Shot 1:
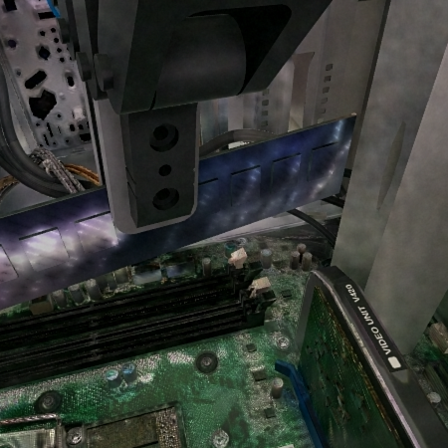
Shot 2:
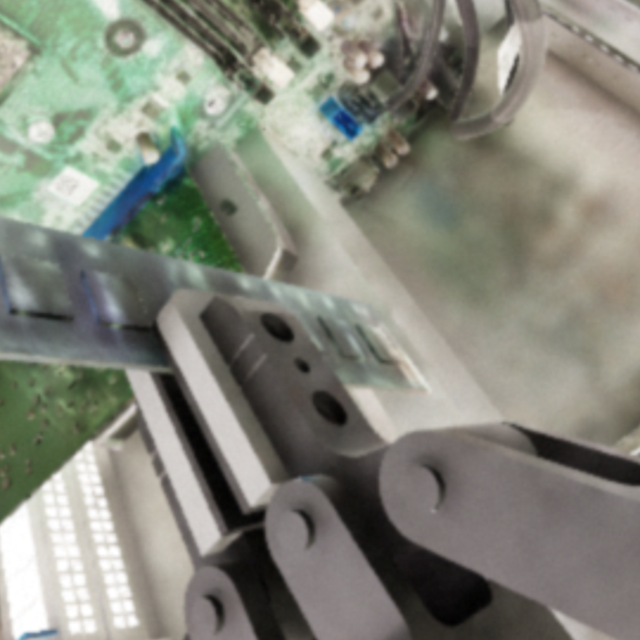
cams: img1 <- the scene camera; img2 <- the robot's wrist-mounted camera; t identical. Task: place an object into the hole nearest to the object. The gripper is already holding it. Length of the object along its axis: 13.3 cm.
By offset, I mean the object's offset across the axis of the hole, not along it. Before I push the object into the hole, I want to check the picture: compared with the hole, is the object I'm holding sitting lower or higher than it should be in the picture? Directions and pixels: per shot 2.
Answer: higher
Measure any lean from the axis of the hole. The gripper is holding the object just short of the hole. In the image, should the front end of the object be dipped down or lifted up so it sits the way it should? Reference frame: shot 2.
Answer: down
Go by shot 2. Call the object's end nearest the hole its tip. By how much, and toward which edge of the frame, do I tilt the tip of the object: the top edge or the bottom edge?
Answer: 10° toward the bottom edge
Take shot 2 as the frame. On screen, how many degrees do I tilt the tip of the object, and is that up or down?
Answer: 10°, down
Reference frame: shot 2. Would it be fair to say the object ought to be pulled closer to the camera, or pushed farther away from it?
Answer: pushed
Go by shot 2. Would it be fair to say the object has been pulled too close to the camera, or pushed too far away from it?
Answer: pulled
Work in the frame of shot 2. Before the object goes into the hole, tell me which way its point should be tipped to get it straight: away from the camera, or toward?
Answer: Away
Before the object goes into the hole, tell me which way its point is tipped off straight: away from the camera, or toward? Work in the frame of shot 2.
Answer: Toward
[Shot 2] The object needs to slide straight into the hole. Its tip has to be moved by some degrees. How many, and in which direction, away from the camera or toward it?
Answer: 5 degrees, away from the camera.
